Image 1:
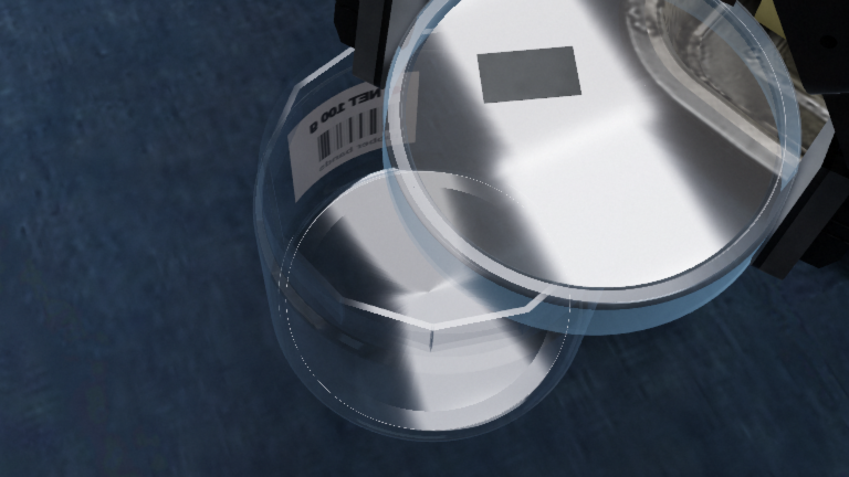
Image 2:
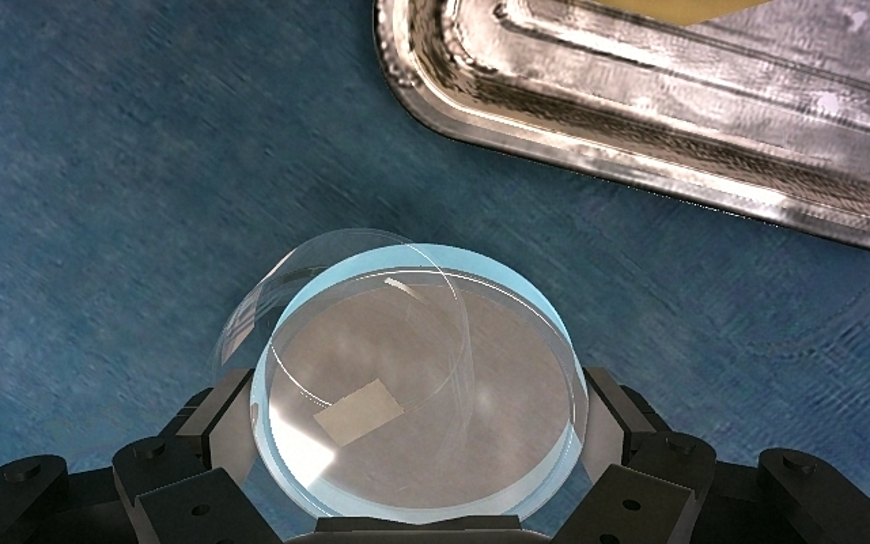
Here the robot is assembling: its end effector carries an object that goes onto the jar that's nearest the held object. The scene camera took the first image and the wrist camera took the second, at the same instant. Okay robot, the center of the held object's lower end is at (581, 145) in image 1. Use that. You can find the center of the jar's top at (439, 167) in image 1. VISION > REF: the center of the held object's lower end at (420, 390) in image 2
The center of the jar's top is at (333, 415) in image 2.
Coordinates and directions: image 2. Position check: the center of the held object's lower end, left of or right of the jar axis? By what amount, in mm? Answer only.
Right, 22 mm
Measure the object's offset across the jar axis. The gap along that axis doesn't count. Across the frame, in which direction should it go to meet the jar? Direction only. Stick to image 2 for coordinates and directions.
left
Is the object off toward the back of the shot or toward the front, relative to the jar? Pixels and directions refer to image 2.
Toward the front
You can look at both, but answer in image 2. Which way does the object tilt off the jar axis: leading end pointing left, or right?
Left
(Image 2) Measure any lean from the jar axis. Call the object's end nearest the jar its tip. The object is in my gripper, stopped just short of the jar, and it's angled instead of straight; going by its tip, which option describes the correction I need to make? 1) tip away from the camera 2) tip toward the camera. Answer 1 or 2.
1
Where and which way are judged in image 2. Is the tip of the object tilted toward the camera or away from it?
toward
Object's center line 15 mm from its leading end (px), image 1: (592, 109)
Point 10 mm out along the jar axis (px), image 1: (441, 141)
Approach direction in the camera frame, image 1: [-0.04, 0.47, 0.88]
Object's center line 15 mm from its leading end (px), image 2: (419, 425)
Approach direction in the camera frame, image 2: [0.02, -0.30, 0.95]
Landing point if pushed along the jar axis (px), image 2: (422, 374)
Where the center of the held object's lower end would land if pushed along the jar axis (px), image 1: (575, 167)
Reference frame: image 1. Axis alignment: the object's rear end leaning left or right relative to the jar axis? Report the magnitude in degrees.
Left, 0.4°
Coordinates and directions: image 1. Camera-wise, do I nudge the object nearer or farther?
nearer
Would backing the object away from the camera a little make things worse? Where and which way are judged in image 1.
Yes
